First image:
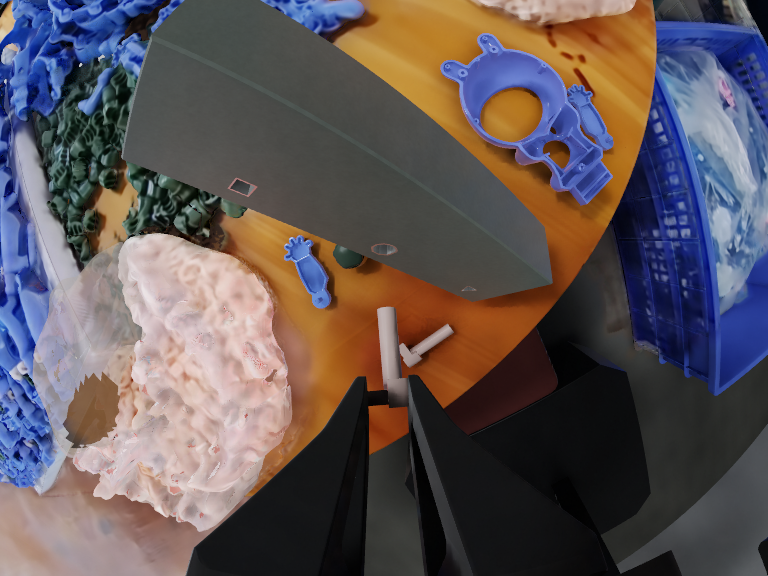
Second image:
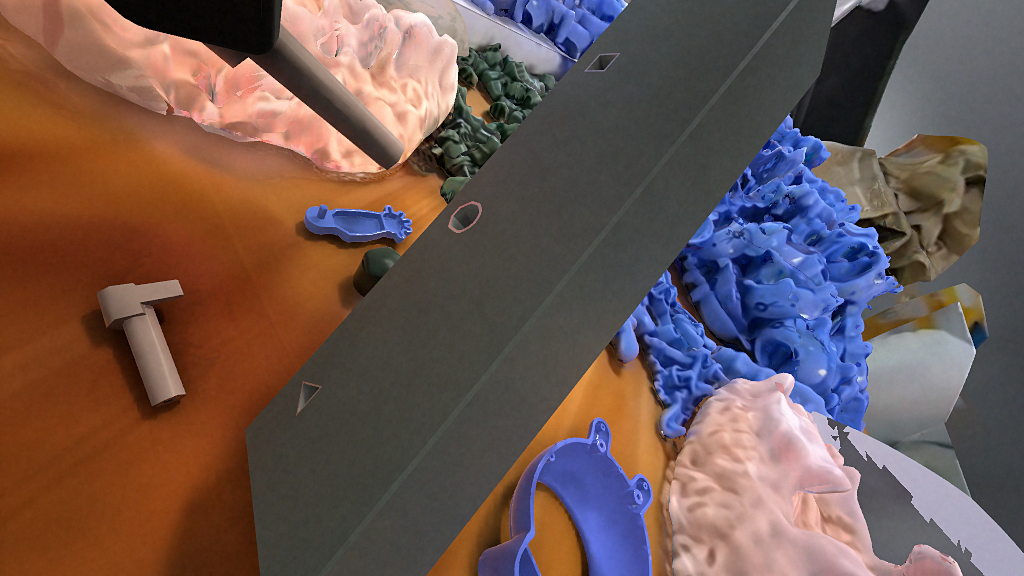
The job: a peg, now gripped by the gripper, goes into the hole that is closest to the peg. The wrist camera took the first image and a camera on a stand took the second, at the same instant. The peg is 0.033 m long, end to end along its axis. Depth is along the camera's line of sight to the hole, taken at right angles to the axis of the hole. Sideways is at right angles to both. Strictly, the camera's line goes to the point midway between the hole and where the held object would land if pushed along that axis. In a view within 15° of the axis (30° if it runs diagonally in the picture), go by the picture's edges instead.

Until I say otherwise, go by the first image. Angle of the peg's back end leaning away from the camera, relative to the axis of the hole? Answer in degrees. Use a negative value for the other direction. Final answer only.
1
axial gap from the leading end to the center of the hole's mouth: 21 mm
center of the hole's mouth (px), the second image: x=464, y=216
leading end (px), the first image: x=386, y=309
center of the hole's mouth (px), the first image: x=384, y=249
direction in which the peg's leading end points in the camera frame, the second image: [0.47, 0.37, 0.80]
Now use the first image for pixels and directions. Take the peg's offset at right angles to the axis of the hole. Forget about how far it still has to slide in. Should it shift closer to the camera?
Yes
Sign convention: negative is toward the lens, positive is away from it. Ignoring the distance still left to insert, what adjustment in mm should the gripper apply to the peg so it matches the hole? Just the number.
-2
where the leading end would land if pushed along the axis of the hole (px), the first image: x=389, y=252
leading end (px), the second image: x=392, y=156
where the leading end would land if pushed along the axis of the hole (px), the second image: x=456, y=225
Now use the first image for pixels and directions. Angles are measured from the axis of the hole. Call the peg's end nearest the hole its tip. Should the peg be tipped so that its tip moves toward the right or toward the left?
Its tip should move toward the right.
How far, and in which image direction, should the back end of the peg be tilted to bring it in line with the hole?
7° to the left
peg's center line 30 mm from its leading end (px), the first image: x=393, y=399
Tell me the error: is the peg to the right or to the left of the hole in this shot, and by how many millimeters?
To the right, 2 millimeters
